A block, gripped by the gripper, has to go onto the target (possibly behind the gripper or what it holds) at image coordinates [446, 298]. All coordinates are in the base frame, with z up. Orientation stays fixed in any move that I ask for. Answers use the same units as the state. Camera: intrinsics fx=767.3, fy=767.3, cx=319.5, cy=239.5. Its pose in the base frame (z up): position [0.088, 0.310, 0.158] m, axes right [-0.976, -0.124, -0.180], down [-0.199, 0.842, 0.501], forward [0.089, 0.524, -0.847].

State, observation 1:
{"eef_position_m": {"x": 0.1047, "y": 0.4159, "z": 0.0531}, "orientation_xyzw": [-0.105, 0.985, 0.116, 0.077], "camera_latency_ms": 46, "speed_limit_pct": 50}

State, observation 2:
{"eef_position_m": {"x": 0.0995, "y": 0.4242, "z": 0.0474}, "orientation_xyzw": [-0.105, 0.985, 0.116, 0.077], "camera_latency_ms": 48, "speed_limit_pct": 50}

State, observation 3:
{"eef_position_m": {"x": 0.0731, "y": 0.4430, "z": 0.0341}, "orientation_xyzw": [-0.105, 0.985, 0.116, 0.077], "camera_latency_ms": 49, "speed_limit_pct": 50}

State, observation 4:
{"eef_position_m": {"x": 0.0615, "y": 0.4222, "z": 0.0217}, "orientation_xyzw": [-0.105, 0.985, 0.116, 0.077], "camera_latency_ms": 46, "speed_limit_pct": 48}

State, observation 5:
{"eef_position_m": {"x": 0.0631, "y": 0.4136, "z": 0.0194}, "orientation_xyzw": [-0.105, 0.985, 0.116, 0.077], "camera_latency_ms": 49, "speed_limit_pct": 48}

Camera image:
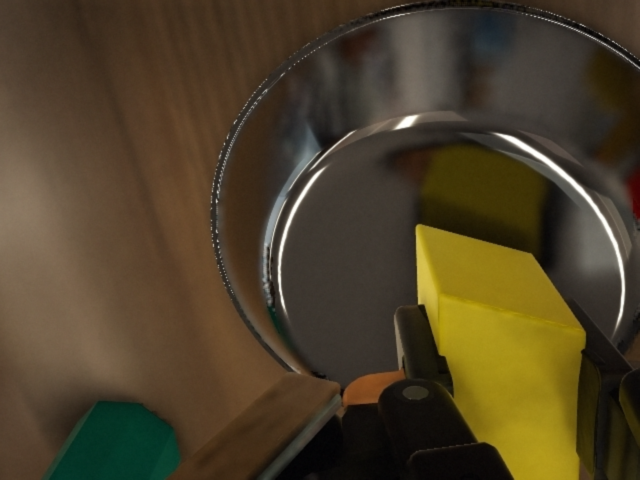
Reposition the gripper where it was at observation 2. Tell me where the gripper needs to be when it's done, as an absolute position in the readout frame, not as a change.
{"x": 0.0995, "y": 0.4242, "z": 0.0474}

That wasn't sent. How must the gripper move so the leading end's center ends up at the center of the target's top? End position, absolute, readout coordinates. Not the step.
{"x": 0.0695, "y": 0.4173, "z": 0.0091}

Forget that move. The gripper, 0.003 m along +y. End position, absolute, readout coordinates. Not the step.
{"x": 0.0631, "y": 0.4166, "z": 0.0194}
